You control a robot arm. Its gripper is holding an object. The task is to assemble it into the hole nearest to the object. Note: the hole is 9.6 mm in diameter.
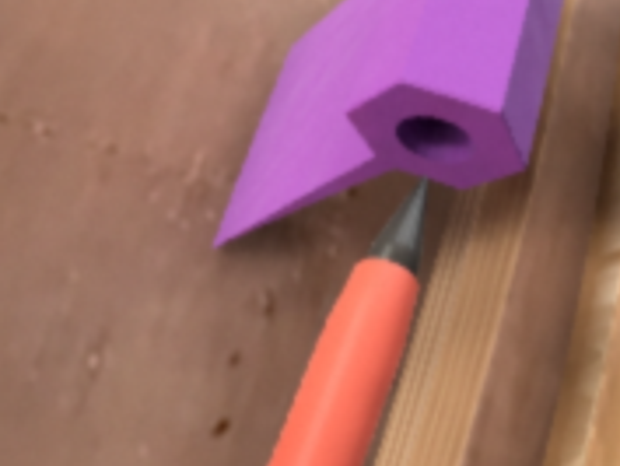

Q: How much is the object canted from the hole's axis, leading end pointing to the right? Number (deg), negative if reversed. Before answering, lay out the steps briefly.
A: Leading end at (425, 177)
30 mm back along its center line: (338, 407)
If it were straight, that would be at (354, 415)
The difference has a component of 17.6 px to the left
At about 9.49 px/mm, that's 17.6 / 9.49 = 1.9 mm
Its tail end leans asin(1.9 / 30) = 4° that way, so its leading end points to the right
Answer: 4
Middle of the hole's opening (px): (435, 140)
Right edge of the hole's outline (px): (474, 152)
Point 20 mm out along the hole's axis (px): (391, 285)
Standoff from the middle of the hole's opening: 5.3 mm
